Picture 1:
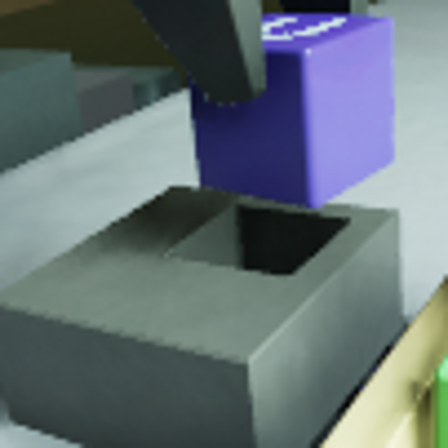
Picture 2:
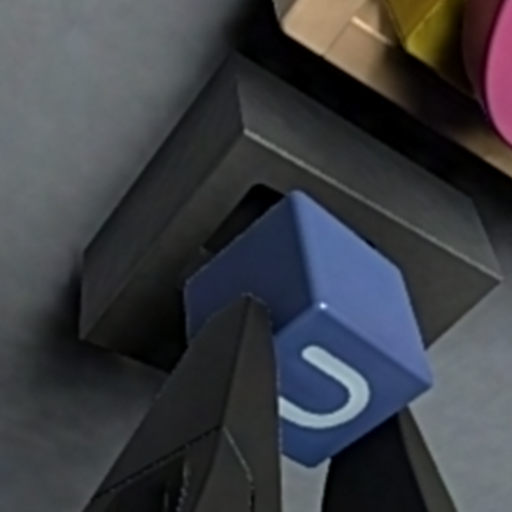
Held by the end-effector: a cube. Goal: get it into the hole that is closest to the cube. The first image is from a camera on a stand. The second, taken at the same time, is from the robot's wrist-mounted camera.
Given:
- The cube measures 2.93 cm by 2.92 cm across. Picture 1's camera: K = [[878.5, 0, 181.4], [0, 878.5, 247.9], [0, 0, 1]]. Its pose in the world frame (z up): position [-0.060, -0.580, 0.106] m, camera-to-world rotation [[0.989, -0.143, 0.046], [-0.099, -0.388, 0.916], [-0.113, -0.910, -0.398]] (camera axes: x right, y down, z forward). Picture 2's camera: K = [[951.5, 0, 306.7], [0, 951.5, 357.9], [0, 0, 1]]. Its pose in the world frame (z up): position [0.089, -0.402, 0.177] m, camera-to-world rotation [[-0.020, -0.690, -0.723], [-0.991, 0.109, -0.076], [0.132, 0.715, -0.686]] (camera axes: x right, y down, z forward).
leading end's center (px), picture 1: [296, 175]
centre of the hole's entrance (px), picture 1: [258, 237]
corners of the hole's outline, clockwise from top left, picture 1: [160, 255], [233, 204], [354, 219], [290, 277]
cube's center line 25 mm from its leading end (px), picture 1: [288, 51]
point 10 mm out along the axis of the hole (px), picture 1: [255, 192]
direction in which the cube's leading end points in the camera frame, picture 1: [0.11, 0.91, 0.40]
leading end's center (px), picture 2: [292, 277]
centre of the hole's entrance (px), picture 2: [274, 266]
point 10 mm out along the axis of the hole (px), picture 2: [280, 300]
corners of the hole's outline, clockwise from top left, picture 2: [256, 180], [379, 247], [289, 339], [169, 285]
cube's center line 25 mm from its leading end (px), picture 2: [312, 376]
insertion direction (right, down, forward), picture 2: [-0.13, -0.72, 0.69]
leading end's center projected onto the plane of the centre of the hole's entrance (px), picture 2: [284, 232]
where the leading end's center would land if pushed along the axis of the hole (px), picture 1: [300, 235]
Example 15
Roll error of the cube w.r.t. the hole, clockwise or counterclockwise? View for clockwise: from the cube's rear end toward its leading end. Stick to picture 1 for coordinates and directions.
clockwise
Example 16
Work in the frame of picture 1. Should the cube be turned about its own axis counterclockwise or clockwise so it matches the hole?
counterclockwise
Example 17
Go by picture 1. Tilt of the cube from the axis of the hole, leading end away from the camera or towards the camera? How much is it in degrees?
0°
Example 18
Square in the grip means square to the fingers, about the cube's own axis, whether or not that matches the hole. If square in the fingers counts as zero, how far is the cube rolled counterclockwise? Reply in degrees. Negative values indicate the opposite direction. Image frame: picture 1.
-1
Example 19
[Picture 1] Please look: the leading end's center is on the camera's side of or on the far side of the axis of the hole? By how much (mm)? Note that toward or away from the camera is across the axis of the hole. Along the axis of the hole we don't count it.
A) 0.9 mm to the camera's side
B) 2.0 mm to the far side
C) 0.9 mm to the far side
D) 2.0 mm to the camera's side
A
